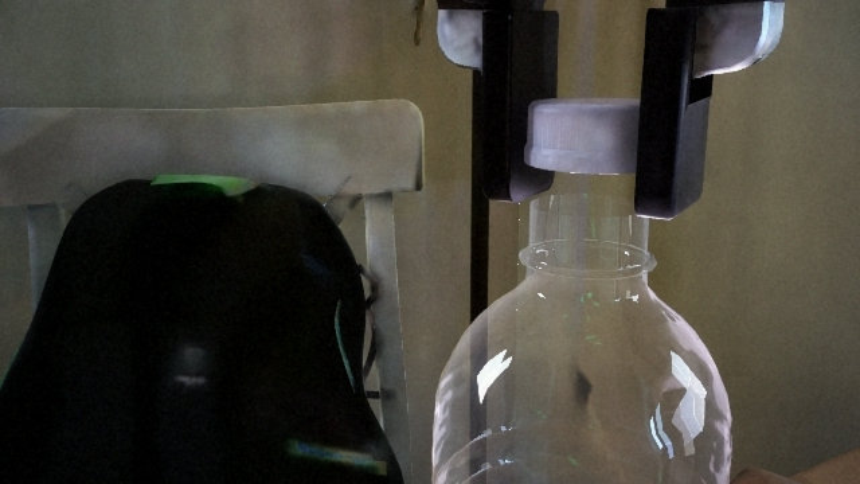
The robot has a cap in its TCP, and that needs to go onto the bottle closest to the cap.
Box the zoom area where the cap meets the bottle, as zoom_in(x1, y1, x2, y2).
zoom_in(440, 70, 710, 340)
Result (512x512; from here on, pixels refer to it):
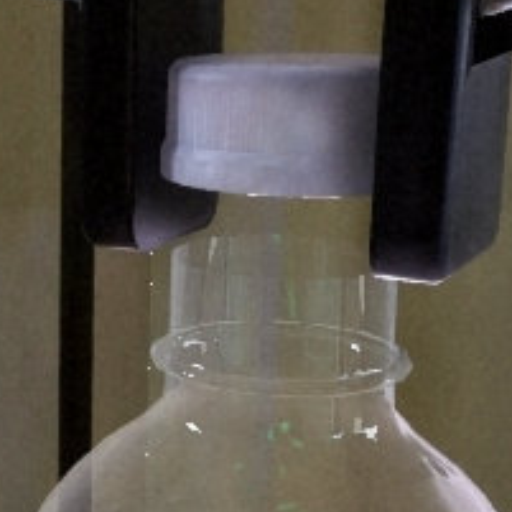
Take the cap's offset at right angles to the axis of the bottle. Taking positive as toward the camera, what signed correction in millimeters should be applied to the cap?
+2 mm
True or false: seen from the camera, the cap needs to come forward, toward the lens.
True
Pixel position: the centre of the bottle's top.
[279, 345]
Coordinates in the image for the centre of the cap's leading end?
[295, 176]
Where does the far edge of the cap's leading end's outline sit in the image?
[295, 158]
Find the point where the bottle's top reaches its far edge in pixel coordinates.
[281, 314]
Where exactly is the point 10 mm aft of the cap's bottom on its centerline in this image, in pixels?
[299, 80]
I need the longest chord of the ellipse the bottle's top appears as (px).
263
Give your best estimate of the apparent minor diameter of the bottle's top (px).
65
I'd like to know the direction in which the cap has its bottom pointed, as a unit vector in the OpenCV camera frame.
[0.01, 0.97, 0.25]
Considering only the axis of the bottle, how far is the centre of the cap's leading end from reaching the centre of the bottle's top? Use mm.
18 mm
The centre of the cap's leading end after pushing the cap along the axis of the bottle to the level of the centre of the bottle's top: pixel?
[287, 340]
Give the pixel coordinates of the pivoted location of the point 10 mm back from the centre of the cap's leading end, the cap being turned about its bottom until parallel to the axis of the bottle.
[299, 80]
